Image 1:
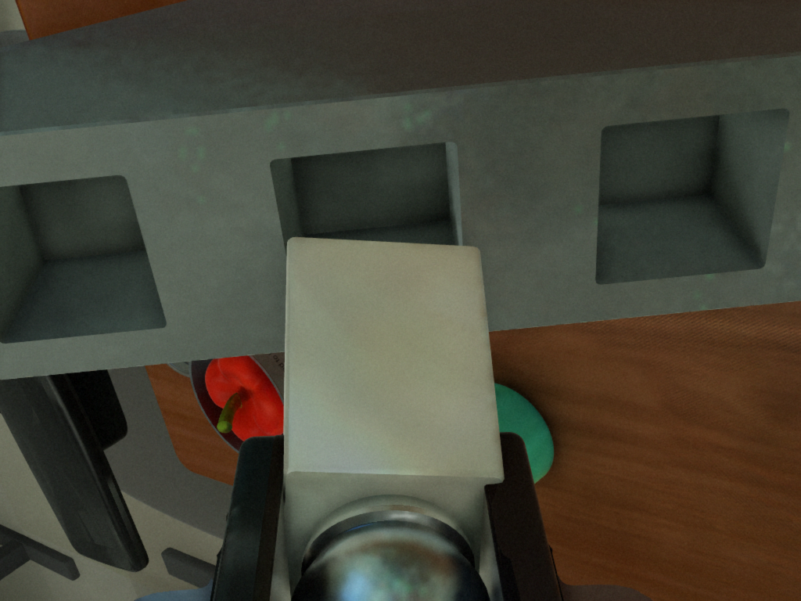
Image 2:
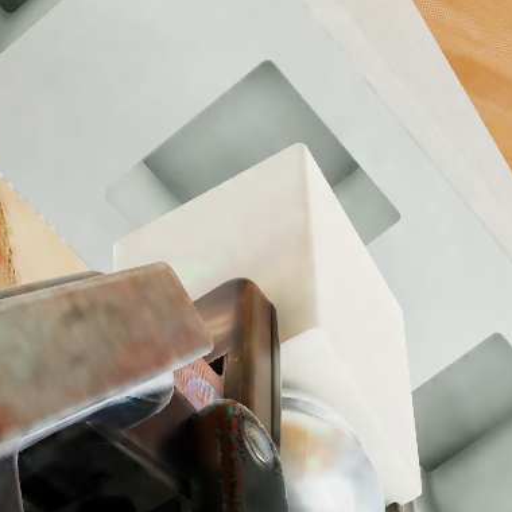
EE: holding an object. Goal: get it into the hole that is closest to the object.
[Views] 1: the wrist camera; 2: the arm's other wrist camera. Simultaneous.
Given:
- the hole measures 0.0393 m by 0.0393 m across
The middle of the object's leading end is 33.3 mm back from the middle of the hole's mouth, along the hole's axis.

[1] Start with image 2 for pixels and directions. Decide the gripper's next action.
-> Turn the object 10 degrees counterclockwise, as seen from its back end. Then guide it straight in.
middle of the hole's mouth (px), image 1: (372, 232)
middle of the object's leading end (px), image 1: (377, 319)
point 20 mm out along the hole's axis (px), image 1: (374, 281)
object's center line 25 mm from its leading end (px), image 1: (381, 404)
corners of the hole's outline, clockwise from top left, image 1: (268, 159), (456, 141), (465, 298), (296, 314)
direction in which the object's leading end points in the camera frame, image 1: [-0.04, -0.54, 0.84]
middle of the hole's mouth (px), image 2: (253, 205)
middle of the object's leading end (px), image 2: (259, 277)
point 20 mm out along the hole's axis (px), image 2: (256, 247)
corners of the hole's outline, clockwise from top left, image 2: (100, 193), (268, 56), (403, 217), (239, 341)
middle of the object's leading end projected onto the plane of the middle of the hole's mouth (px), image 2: (253, 203)
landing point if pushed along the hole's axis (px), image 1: (373, 233)
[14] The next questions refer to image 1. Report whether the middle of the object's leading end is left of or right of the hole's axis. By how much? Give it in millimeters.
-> 0 mm
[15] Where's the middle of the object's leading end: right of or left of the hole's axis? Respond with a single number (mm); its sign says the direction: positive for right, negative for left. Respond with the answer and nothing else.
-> 0
